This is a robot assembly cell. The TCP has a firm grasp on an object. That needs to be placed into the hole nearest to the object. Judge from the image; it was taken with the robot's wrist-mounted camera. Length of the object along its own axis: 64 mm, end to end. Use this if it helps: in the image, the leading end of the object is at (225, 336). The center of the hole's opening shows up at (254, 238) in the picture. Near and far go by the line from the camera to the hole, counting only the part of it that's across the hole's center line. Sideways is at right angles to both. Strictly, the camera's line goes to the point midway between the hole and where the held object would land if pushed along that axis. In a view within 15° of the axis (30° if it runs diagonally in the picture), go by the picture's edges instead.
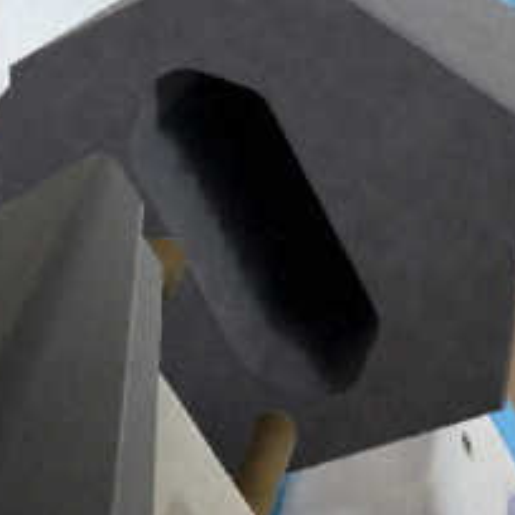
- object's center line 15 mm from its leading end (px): (173, 450)
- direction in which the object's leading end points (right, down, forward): [0.25, -0.42, 0.87]
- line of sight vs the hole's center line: 28.2°
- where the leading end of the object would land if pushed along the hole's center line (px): (272, 248)
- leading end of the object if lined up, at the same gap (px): (203, 324)
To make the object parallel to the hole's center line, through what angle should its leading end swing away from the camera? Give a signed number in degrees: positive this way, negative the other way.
+5.1
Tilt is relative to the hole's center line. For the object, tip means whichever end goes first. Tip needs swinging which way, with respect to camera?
Away from the camera.
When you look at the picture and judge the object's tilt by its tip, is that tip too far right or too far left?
The tip is too far left.
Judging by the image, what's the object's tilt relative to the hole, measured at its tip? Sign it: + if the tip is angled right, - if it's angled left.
-2.7°
